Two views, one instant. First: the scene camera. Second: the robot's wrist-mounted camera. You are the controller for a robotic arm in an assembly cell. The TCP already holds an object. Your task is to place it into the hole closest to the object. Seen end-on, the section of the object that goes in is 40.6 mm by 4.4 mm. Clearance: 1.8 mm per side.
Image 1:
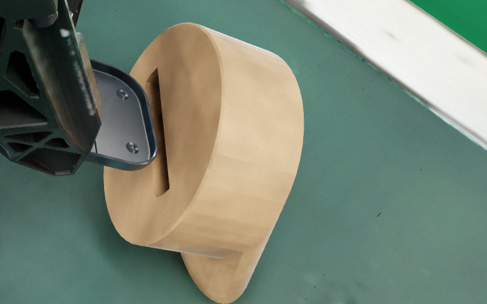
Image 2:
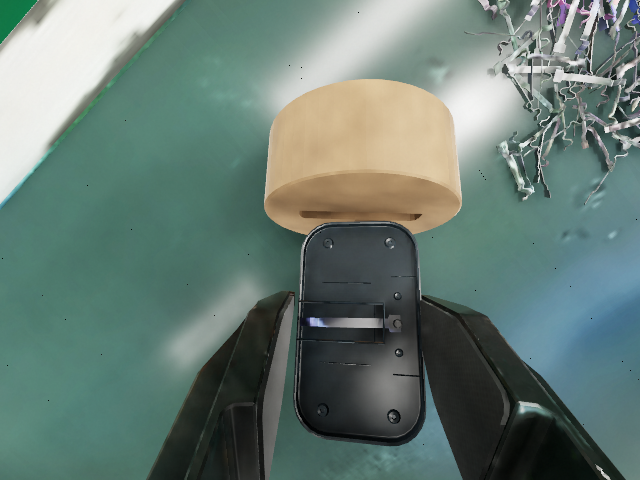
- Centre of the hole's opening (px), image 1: [156, 131]
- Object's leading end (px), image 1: [149, 125]
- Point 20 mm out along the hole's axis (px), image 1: [96, 115]
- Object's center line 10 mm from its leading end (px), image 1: [120, 116]
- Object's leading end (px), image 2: [358, 223]
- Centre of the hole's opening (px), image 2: [359, 216]
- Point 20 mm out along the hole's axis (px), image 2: [359, 269]
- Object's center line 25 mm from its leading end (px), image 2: [358, 292]
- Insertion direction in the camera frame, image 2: [0.03, -0.97, 0.26]
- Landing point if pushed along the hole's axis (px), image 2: [358, 214]
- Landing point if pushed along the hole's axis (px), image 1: [159, 127]

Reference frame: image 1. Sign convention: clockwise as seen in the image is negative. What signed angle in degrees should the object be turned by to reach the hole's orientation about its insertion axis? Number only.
-10

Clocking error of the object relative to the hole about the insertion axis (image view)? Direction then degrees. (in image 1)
CCW 10 deg

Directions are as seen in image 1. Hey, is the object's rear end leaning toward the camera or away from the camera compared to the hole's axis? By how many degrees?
0 degrees

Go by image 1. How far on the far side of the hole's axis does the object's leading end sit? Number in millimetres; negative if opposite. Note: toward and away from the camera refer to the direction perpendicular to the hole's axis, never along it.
-1

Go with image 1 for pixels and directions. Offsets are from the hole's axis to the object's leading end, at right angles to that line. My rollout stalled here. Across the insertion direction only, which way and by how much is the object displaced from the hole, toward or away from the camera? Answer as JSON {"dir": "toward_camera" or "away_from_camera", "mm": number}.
{"dir": "toward_camera", "mm": 1}

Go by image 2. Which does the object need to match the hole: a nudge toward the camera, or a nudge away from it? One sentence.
It needs a nudge away from the camera.

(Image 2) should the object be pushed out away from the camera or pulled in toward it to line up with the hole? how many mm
pushed out away from the camera, 2 mm
